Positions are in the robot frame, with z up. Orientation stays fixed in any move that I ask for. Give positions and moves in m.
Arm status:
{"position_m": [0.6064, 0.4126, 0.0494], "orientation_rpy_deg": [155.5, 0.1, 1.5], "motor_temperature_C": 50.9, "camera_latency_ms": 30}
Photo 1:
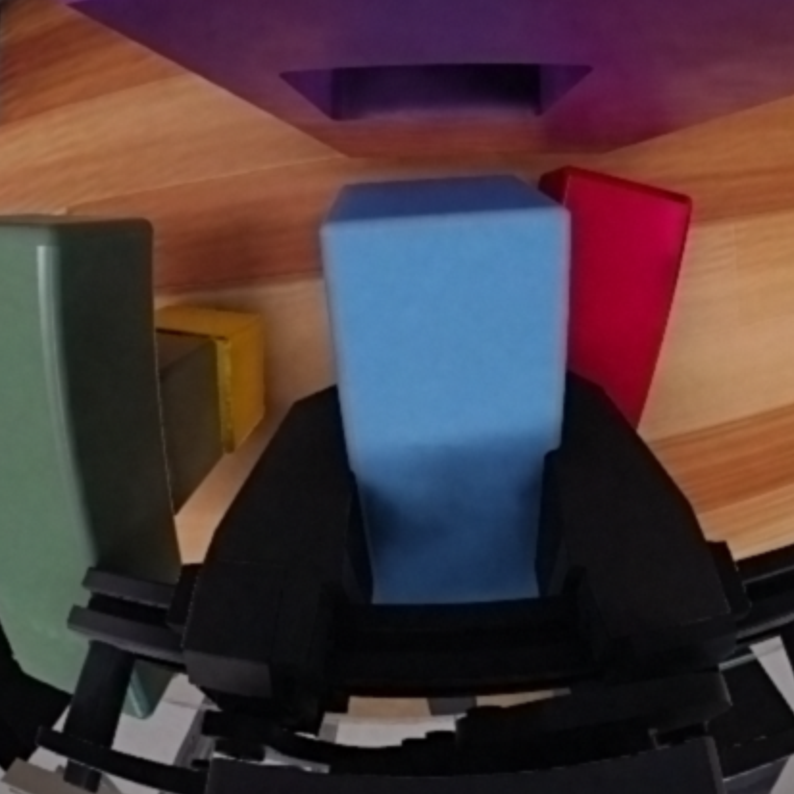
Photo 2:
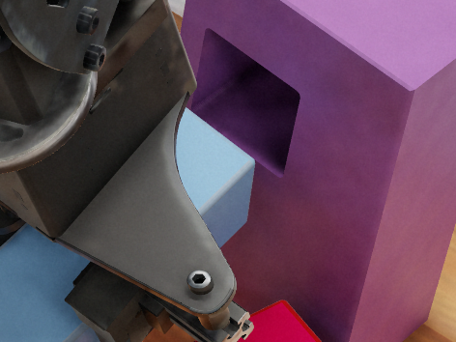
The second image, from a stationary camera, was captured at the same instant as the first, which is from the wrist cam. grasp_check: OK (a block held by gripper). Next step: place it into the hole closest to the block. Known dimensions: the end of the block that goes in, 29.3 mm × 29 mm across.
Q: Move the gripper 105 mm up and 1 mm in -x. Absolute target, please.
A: [0.6054, 0.4126, 0.1544]
